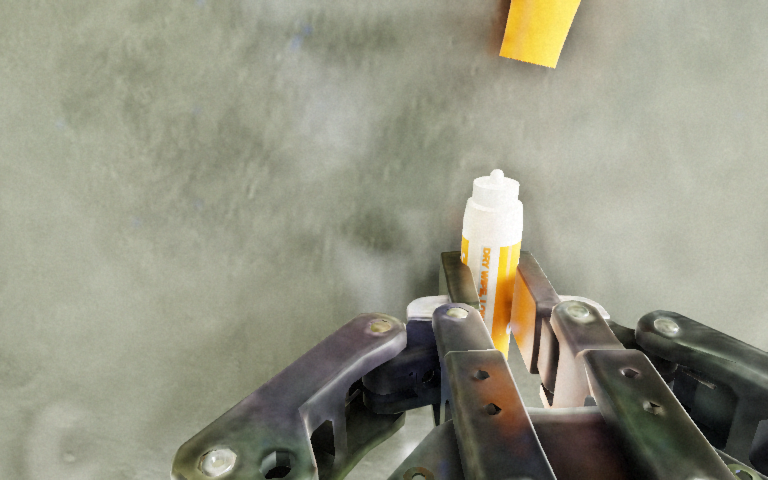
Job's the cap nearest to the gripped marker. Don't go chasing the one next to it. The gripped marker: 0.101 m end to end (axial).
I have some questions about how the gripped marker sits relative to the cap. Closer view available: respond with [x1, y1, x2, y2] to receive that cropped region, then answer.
[280, 0, 660, 380]
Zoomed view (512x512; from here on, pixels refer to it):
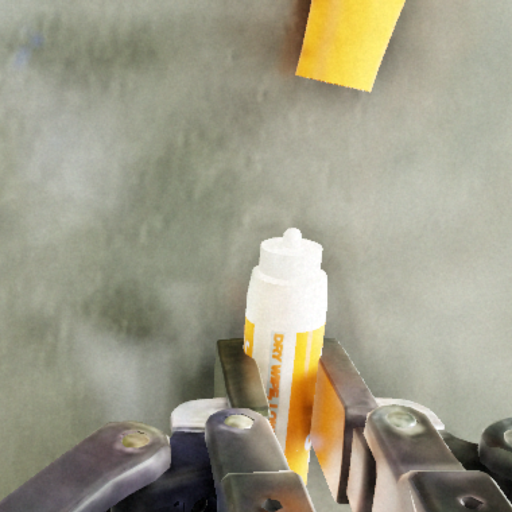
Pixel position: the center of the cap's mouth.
(332, 83)
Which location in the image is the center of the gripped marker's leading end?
(293, 228)
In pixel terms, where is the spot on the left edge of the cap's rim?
(298, 75)
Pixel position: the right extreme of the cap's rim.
(367, 91)
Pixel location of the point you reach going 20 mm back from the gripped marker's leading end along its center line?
(284, 316)
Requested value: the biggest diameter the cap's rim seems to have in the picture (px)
69
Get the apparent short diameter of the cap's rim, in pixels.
1
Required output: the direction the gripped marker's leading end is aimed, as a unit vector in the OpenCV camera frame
[0.00, -0.91, -0.41]
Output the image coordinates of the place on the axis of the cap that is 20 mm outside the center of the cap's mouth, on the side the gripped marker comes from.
(304, 180)
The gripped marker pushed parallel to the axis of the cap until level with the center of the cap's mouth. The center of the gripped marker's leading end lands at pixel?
(335, 83)
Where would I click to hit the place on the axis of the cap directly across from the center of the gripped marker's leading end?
(292, 221)
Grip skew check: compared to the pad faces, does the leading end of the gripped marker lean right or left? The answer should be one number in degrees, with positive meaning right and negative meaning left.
0
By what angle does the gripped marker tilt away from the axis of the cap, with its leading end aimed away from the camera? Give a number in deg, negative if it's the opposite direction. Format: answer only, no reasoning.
-6
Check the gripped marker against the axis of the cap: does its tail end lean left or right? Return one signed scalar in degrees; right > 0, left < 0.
11
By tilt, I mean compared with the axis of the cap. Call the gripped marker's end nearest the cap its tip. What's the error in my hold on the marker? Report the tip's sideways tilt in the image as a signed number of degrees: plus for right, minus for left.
-11°
